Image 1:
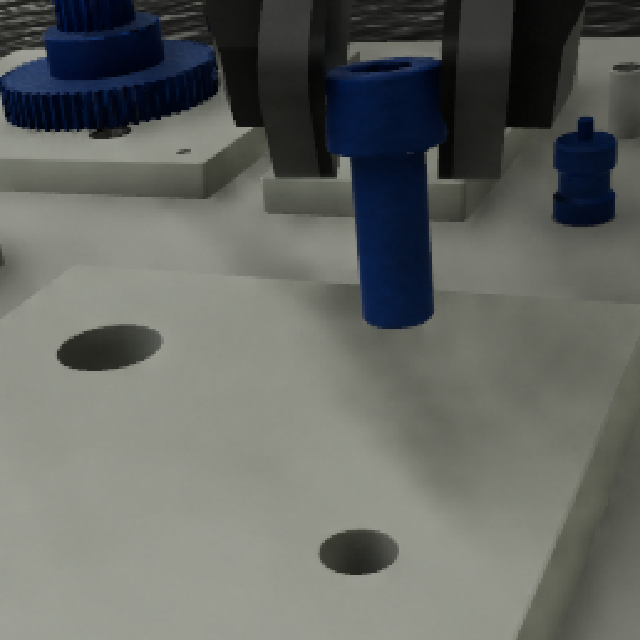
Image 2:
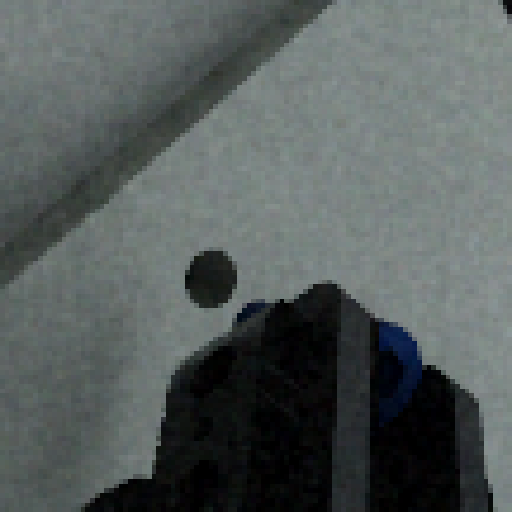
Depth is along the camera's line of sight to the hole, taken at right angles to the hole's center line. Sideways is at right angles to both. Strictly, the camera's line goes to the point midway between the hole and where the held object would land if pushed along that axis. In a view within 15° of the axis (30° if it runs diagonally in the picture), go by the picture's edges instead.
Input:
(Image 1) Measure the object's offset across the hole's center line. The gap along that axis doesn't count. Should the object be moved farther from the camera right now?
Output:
No
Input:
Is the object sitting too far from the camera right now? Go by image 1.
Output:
Yes
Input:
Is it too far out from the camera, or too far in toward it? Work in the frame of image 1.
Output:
Too far out from the camera, 7.8 mm.
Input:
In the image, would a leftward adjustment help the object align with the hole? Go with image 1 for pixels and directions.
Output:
Yes
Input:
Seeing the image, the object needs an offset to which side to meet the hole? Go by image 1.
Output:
The left
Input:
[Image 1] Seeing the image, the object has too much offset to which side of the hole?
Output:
The right
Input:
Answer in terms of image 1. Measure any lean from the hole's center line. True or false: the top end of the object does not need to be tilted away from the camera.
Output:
True
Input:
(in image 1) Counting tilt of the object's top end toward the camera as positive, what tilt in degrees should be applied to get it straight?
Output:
5°
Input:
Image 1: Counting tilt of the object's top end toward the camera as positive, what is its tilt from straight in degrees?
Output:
-5°
